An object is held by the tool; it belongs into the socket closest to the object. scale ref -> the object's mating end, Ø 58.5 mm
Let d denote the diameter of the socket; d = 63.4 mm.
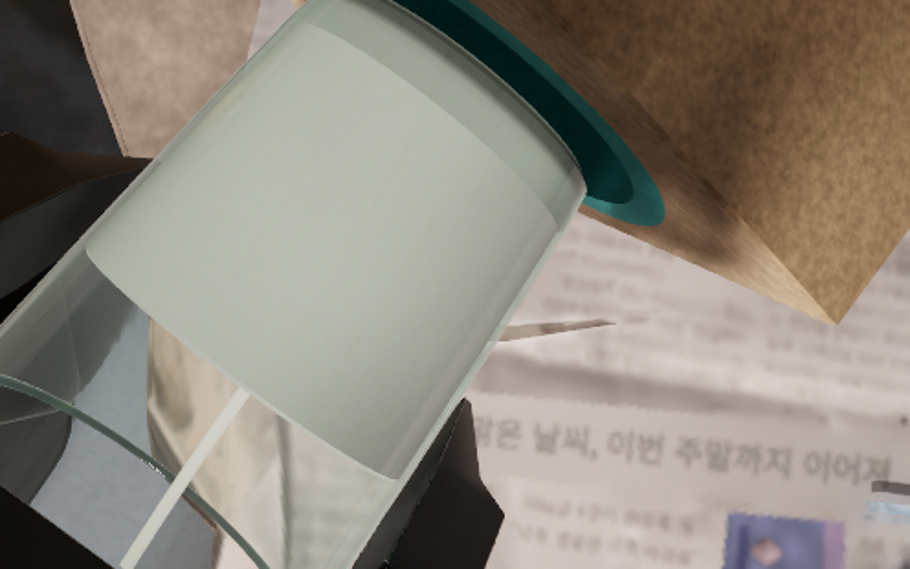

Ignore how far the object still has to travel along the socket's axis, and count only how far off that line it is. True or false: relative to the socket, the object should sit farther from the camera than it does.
False
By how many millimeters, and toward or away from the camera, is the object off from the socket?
2.8 mm away from the camera.
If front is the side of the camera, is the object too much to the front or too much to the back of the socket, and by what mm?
Too much to the back, 2.8 mm.
